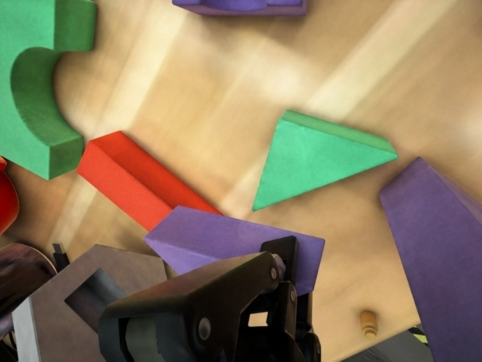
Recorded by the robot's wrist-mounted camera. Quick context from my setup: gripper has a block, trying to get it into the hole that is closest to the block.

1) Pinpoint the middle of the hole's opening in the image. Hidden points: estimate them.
(114, 314)
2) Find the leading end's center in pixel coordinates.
(199, 260)
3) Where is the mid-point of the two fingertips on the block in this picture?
(287, 257)
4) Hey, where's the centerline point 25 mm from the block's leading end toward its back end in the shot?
(220, 246)
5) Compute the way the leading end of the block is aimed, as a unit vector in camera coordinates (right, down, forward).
[-0.61, 0.51, 0.61]
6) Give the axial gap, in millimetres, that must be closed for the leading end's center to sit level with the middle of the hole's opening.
108.4 mm
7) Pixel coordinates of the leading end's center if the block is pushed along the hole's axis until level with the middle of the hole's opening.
(119, 311)
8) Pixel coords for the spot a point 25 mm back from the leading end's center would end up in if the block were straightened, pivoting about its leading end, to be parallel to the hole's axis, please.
(224, 244)
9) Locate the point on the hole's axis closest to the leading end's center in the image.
(195, 263)
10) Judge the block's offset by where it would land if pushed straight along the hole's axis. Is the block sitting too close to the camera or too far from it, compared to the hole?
Too far
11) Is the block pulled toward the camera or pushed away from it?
pushed
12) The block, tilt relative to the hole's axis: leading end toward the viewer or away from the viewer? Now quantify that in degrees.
10 degrees away
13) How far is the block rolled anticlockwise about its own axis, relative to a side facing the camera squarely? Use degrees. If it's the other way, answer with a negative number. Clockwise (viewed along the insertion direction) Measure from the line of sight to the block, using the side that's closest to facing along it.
18
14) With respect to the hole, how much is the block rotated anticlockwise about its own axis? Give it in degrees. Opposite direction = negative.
0
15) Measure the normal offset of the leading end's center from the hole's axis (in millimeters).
4.6
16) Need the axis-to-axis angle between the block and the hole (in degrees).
10
